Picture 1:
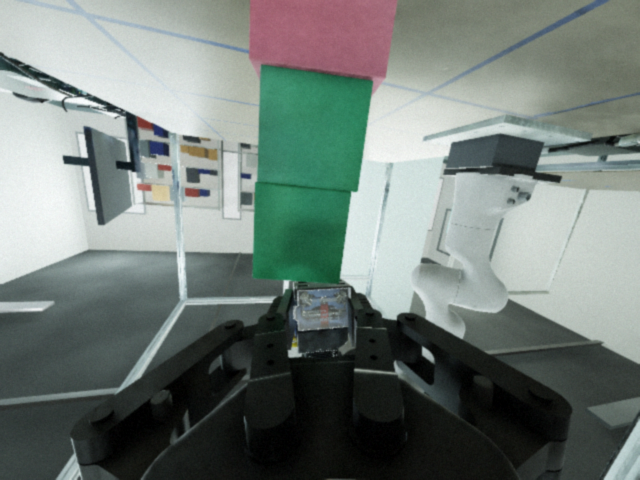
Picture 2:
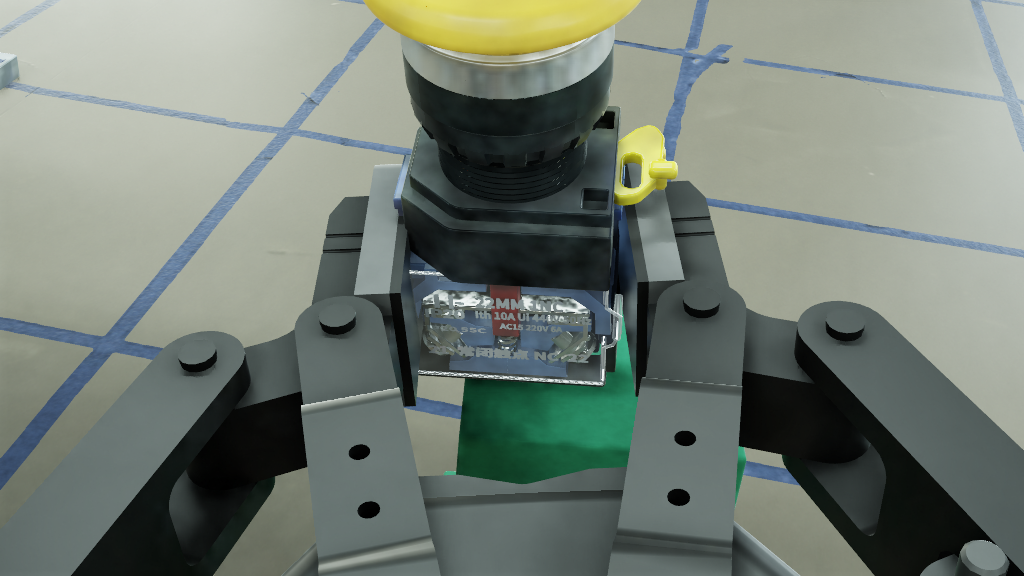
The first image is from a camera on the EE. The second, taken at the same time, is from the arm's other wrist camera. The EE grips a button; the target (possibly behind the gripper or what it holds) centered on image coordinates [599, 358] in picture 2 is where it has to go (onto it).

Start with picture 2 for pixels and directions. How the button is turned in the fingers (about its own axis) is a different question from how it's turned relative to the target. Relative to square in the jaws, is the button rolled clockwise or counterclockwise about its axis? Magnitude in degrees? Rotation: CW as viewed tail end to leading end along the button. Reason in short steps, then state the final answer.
Across its leading end, its midline runs from (415, 317) to (618, 329)
Square in the fingers, that would run from (413, 326) to (618, 319)
So it's rolled about 7° clockwise
Answer: clockwise, 7°
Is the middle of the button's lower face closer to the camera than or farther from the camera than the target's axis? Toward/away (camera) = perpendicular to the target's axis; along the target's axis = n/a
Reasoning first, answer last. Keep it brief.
Picture 2: leading end at (516, 323), target at (599, 358)
Picture 1: leading end at (321, 283), target at (298, 265)
Let g be the gap along the axis, d the offset away from picture 2's camera, and s the offset to the right in picture 2
s ≈ -15.2 mm
In picture 2 it looks 3.9 mm out along the axis: 0.82 g + 0.58 d + 0.02 s = 3.9
In picture 1 it looks 10.3 mm out along the axis: 0.93 g - 0.36 d + 0.02 s = 10.3
Solving: g = 9.2 mm, d = -5.7 mm
Answer: closer
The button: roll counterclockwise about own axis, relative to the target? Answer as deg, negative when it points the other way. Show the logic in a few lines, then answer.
Across its leading end, its midline runs from (415, 317) to (618, 329)
Matched to the target, that would run from (414, 322) to (618, 323)
So it's rolled about 4° clockwise
Answer: -4
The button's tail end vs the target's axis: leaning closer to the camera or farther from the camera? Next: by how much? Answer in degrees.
closer, 15°
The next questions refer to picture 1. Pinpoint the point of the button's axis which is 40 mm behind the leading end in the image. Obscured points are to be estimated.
(322, 344)
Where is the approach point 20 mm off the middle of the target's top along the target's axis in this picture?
(295, 293)
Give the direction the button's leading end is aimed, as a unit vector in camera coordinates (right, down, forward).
[-0.02, -1.00, -0.01]
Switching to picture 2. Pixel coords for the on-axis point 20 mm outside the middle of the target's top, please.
(613, 263)
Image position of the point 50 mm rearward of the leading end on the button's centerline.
(505, 88)
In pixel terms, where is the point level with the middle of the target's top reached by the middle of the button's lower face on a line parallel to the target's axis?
(511, 366)
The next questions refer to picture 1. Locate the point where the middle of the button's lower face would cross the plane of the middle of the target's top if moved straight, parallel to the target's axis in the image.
(322, 269)
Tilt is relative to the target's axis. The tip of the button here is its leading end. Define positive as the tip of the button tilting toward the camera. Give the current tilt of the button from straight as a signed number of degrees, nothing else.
-14
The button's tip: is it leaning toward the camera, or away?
away
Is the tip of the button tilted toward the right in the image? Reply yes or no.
no
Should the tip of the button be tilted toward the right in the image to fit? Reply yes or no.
yes
